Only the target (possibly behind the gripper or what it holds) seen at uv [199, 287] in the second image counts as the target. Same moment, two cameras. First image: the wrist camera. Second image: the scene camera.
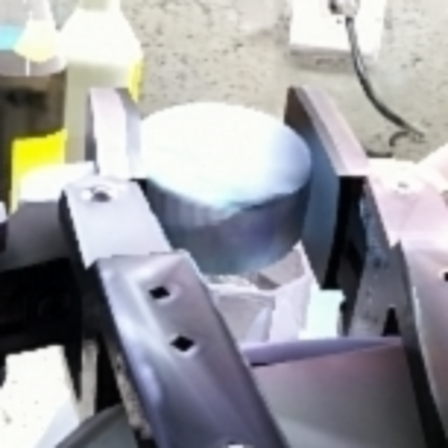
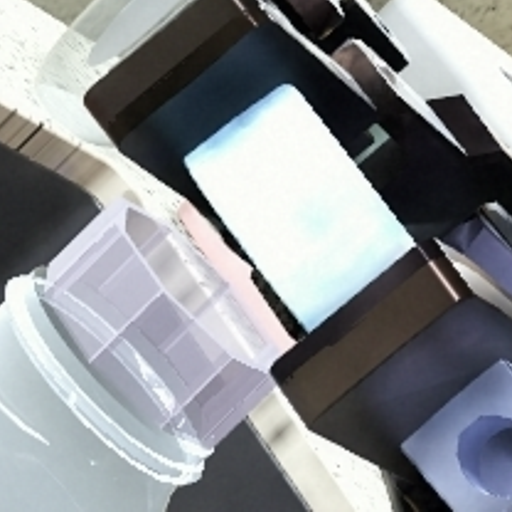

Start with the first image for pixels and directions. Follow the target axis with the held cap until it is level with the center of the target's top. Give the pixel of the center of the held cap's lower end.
(206, 254)
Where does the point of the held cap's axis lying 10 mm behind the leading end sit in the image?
(217, 170)
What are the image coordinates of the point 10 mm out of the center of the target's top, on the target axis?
(249, 207)
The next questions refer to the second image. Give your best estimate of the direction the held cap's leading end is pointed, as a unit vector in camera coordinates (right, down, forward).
[-0.79, 0.61, -0.02]
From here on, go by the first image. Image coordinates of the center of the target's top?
(241, 258)
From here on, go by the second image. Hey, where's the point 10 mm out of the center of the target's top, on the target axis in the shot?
(263, 224)
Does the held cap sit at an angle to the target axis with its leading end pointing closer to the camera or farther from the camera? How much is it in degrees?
9.7° closer
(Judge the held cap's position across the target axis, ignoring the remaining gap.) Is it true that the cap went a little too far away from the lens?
No
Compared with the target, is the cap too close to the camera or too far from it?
Too close
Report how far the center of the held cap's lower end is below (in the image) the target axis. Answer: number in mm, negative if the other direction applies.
5
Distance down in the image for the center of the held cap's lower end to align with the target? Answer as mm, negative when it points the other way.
-5
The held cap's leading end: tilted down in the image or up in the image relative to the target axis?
up
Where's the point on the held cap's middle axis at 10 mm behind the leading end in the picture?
(348, 223)
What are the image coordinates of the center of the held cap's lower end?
(274, 280)
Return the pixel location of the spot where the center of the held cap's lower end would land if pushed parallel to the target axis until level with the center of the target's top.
(225, 327)
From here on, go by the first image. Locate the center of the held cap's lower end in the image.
(211, 217)
